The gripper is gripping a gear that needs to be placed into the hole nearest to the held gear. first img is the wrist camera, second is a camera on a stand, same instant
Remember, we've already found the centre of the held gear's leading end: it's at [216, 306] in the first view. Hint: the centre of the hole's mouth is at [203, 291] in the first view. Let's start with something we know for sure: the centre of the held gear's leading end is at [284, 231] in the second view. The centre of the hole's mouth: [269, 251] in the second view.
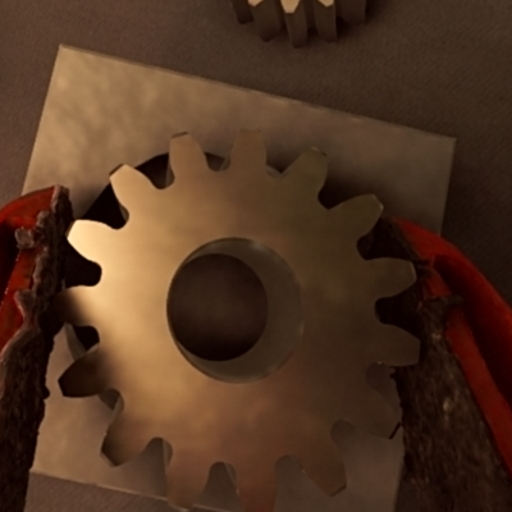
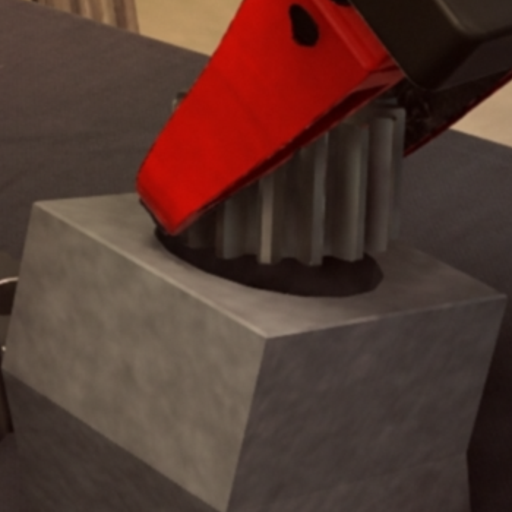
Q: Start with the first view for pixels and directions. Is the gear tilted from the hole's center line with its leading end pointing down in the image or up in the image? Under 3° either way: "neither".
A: down

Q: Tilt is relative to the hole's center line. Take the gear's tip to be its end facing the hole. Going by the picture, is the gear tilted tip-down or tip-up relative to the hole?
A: tip-down

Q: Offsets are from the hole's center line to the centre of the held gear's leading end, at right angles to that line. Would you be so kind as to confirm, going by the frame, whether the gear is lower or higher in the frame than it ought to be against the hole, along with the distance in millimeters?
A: Lower, 1.5 mm

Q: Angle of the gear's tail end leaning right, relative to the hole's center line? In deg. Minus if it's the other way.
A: -4
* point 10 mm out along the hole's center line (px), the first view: [213, 303]
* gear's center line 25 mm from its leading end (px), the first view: [236, 308]
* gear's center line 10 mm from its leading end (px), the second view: [286, 180]
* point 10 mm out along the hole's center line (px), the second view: [281, 201]
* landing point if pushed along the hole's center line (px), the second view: [279, 252]
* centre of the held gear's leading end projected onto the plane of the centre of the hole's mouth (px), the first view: [212, 301]

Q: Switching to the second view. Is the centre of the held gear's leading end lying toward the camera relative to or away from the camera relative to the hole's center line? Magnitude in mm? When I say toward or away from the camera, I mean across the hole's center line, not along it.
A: away, 0.5 mm
